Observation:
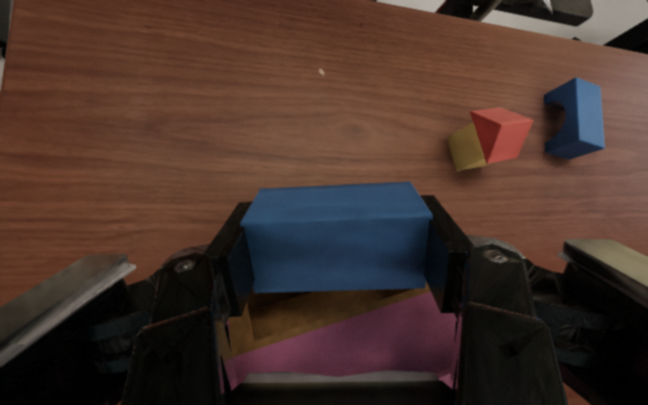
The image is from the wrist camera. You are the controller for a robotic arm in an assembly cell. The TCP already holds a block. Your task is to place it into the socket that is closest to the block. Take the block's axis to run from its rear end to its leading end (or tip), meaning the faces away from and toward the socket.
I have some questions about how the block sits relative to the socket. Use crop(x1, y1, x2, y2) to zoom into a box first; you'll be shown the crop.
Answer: crop(210, 35, 580, 405)
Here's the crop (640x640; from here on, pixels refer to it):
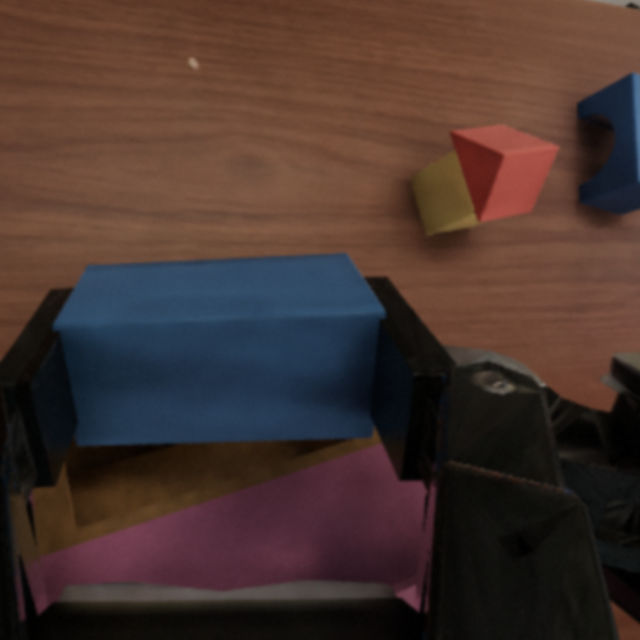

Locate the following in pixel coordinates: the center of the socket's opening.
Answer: (200, 431)

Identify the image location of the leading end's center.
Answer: (221, 399)

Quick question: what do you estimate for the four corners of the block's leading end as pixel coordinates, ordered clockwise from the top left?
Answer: (103, 367), (340, 359), (374, 439), (75, 448)

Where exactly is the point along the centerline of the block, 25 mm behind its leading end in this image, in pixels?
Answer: (216, 299)

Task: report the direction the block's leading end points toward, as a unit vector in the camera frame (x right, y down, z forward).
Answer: [0.06, 0.90, 0.42]

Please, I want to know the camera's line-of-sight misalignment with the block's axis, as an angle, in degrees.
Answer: 53 degrees

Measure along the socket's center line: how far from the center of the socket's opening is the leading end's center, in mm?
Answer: 10.6 mm

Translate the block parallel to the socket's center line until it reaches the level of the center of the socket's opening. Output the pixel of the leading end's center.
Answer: (222, 436)

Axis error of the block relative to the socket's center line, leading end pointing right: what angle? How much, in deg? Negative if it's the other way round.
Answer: 0

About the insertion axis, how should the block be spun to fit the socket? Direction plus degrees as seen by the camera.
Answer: CCW 22°

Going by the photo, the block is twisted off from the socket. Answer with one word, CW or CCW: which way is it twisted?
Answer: CW

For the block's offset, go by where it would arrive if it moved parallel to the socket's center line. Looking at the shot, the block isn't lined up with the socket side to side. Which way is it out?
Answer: Right

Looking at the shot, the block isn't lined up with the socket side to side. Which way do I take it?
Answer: Left

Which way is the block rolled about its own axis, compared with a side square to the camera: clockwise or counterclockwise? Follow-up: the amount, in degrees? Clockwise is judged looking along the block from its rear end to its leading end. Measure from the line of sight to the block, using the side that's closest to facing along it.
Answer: clockwise, 1 degree

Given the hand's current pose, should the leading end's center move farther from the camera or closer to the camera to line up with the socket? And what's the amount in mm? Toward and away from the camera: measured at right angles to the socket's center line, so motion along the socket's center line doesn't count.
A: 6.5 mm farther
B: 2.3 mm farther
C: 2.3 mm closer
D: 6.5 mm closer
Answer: B

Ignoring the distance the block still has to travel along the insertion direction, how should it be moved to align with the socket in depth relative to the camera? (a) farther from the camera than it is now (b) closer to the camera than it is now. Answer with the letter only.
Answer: a
